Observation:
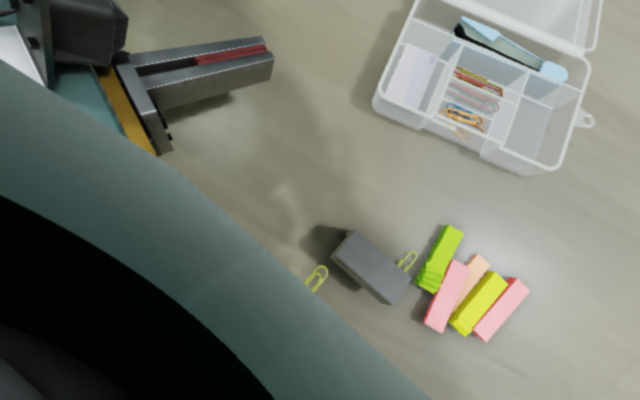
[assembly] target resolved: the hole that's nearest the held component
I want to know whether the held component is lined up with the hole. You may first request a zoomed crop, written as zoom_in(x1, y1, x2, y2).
zoom_in(260, 220, 360, 320)
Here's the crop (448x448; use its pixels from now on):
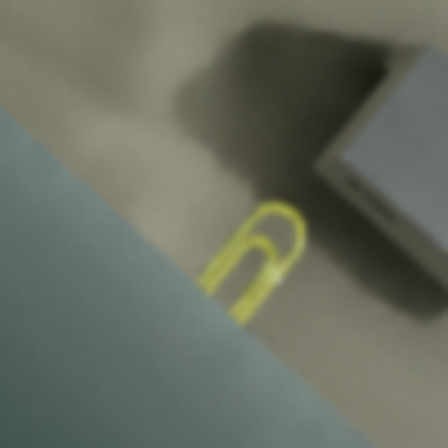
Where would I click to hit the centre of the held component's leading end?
(294, 209)
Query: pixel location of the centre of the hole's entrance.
(372, 200)
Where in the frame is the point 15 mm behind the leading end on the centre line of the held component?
(223, 296)
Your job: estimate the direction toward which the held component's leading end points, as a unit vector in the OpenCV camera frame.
[0.65, -0.72, 0.23]
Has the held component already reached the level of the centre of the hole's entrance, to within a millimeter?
No
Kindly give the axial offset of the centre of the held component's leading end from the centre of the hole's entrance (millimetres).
8 mm
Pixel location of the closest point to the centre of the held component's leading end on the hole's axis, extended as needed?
(335, 247)
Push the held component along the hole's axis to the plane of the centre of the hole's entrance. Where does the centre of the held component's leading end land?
(331, 163)
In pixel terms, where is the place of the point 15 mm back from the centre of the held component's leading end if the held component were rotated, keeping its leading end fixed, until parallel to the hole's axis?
(224, 296)
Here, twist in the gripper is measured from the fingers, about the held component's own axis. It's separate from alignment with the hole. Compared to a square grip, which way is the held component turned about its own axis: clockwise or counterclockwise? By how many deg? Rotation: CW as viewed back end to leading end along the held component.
Unclear from this view: probably between 3 degrees clockwise and 30 degrees counterclockwise. A closer look or another angle would help.
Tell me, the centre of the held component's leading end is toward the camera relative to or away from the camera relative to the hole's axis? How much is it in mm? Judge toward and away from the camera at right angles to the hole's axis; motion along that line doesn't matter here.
Can't tell exactly from this view: probably between 6 mm toward and 7 mm away. A closer look or another angle would help.
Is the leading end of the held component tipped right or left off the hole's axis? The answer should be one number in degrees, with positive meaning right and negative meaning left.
1
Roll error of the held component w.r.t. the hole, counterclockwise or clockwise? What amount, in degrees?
Unclear from this view: somewhere between 2 degrees clockwise and 32 degrees counterclockwise. I'd look again from closer, or from another side.
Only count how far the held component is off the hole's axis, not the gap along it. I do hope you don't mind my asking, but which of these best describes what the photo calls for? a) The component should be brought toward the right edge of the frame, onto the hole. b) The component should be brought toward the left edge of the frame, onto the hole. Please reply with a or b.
a
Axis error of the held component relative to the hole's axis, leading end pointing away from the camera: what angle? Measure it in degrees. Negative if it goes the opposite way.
-6
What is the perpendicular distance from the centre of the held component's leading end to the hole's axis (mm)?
8 mm
